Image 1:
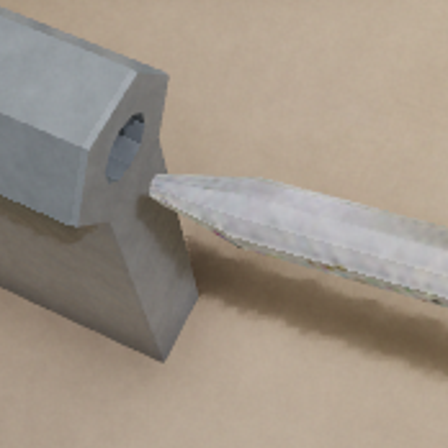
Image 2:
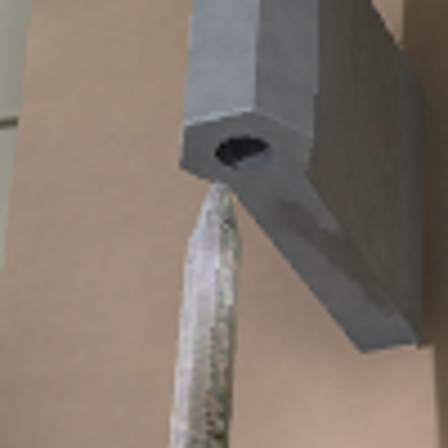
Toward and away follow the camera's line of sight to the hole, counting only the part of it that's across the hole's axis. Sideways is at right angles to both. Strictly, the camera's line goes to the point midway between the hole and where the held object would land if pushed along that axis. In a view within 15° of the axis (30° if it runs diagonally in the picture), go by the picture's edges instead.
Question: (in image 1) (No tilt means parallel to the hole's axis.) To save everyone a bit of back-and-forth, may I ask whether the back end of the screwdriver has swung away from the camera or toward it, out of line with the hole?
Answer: Toward
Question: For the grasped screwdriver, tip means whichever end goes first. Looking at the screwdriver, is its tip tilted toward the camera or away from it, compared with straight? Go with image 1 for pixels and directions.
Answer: away
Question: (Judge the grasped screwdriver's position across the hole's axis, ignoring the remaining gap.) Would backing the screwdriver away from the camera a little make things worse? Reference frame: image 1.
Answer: No
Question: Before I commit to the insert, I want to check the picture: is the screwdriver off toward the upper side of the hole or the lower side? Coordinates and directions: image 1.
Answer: It's off toward the lower side in the picture.
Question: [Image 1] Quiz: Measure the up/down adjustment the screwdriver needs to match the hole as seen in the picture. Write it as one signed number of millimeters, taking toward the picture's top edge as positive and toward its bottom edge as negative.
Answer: +2 mm
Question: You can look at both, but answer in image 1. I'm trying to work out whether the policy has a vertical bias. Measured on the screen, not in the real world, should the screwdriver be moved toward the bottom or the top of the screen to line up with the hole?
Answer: Top
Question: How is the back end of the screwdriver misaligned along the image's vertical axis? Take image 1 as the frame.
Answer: Tilted up
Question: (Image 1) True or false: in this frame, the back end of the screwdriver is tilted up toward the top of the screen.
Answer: True
